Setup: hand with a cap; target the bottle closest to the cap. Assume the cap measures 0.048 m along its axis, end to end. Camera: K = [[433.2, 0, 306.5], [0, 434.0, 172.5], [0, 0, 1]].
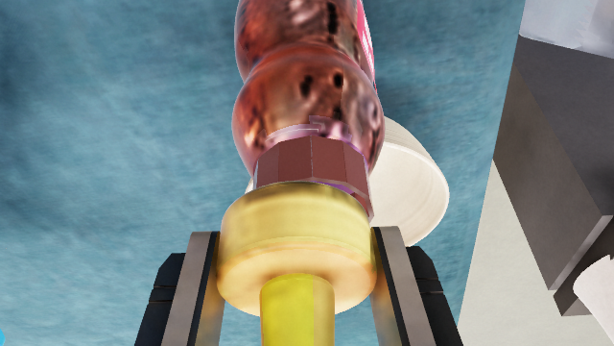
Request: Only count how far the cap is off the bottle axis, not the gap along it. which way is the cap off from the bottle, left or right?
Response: left
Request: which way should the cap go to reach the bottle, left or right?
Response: right
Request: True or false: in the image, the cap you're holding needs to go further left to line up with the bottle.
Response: False
